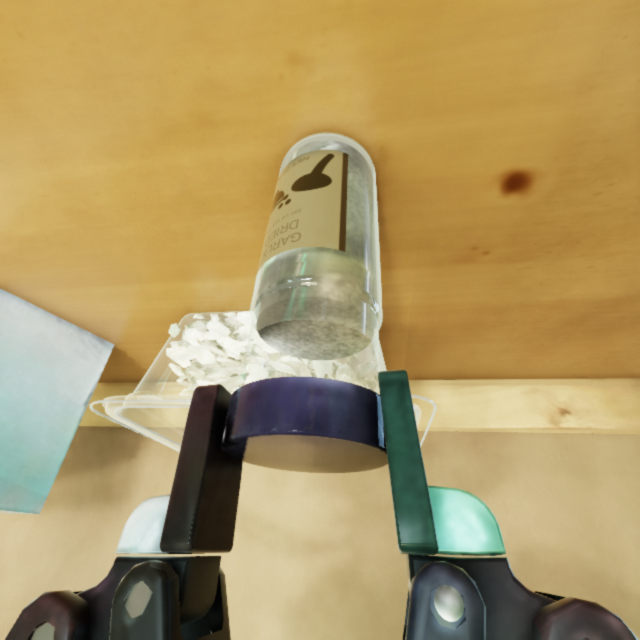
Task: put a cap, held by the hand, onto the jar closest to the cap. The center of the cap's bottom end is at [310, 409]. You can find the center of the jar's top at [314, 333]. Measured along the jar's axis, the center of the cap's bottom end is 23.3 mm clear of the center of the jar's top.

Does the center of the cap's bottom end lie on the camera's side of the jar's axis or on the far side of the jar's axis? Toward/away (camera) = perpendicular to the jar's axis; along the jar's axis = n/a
Far side
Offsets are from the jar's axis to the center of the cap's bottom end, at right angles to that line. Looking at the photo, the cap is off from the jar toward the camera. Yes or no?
No
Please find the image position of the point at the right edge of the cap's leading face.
[389, 414]
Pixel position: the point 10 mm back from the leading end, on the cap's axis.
[307, 445]
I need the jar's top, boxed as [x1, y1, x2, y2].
[256, 296, 374, 360]
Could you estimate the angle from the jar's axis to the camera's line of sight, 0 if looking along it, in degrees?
58 degrees
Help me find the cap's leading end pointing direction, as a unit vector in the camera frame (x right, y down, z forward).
[0.05, -0.83, 0.55]
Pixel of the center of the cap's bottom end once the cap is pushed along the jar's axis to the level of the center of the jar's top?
[316, 338]
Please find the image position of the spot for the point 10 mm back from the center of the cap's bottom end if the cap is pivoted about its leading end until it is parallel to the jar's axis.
[307, 445]
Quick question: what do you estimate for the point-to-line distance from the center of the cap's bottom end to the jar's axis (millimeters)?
3.0 mm
